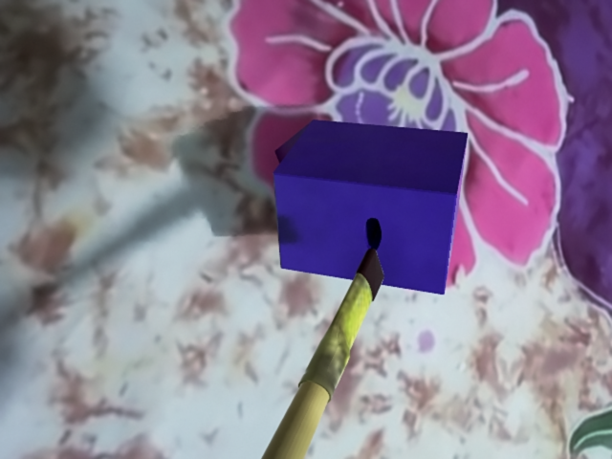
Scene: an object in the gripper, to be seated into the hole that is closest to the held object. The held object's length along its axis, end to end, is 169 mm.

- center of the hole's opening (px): [372, 234]
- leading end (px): [376, 262]
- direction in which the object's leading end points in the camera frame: [0.39, -0.60, 0.70]
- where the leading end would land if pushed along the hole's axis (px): [388, 226]
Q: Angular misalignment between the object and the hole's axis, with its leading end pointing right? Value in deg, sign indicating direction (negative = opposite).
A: +4
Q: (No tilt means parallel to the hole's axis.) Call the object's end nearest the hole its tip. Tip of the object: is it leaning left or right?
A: Right.
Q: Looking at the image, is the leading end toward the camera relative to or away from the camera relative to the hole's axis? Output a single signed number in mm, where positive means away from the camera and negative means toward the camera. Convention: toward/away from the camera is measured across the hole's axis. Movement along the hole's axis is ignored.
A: -4.3
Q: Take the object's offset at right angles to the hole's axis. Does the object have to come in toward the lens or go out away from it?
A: out
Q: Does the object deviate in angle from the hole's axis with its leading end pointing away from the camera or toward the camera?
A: toward
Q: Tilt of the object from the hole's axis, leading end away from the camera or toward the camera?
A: toward
